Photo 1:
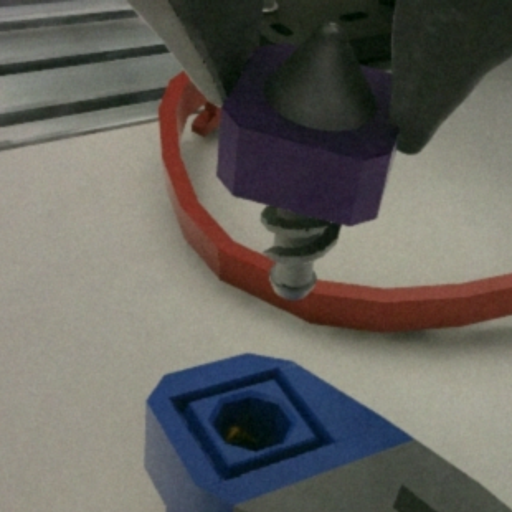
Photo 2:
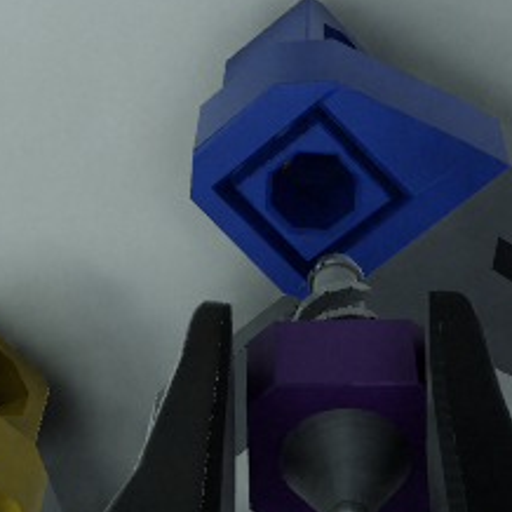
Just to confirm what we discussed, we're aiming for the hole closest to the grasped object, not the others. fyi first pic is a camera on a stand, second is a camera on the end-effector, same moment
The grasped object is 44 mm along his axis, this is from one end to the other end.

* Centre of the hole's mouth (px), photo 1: x=253, y=419
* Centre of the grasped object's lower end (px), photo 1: x=291, y=289
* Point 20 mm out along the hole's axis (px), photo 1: x=265, y=326
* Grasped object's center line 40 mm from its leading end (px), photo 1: x=327, y=56
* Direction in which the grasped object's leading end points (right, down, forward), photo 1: [-0.25, 0.68, 0.69]
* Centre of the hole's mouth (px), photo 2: x=313, y=193
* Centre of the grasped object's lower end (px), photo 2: x=334, y=268
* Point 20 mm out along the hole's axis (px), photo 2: x=313, y=263
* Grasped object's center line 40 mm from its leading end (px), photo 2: x=347, y=498
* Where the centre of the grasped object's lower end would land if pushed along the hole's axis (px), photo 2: x=333, y=176
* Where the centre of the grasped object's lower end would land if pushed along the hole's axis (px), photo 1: x=273, y=412

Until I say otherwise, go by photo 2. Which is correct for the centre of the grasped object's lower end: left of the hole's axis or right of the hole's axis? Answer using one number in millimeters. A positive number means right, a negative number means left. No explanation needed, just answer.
2.7

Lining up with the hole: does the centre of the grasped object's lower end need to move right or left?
Left

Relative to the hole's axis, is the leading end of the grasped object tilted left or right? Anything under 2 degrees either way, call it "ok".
ok

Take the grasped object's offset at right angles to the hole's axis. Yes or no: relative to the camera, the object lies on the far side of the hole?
No

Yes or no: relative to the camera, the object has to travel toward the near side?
No

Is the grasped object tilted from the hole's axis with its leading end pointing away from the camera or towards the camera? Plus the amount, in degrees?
Towards, 7.3 degrees

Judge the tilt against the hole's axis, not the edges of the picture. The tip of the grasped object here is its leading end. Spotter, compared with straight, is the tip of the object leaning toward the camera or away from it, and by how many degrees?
Toward the camera, 7.3°

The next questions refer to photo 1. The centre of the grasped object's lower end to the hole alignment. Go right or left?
Left

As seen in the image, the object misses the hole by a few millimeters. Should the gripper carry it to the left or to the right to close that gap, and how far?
To the left, 3.1 mm
